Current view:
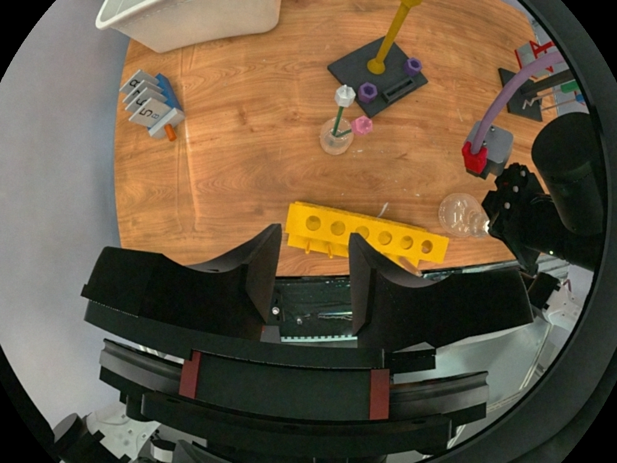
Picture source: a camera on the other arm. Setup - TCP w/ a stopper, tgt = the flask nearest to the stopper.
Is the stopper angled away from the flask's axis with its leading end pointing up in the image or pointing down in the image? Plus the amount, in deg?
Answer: 3 deg down
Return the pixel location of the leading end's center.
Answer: (476, 224)
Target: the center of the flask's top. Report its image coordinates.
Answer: (474, 217)
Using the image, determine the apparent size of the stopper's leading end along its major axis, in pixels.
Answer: 25
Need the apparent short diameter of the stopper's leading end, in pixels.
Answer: 18
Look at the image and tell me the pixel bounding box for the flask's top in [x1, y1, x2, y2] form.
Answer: [467, 208, 480, 226]
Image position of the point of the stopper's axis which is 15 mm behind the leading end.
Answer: (482, 225)
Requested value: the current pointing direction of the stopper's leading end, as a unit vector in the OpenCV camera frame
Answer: [0.05, -0.12, 0.99]
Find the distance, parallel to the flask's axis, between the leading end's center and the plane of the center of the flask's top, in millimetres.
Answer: Unclear from this far: about 0 to 39 mm. A closer look would settle it.
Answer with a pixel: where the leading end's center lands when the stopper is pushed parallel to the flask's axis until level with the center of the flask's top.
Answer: (471, 223)
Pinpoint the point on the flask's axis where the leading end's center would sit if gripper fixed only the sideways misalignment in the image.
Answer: (479, 218)
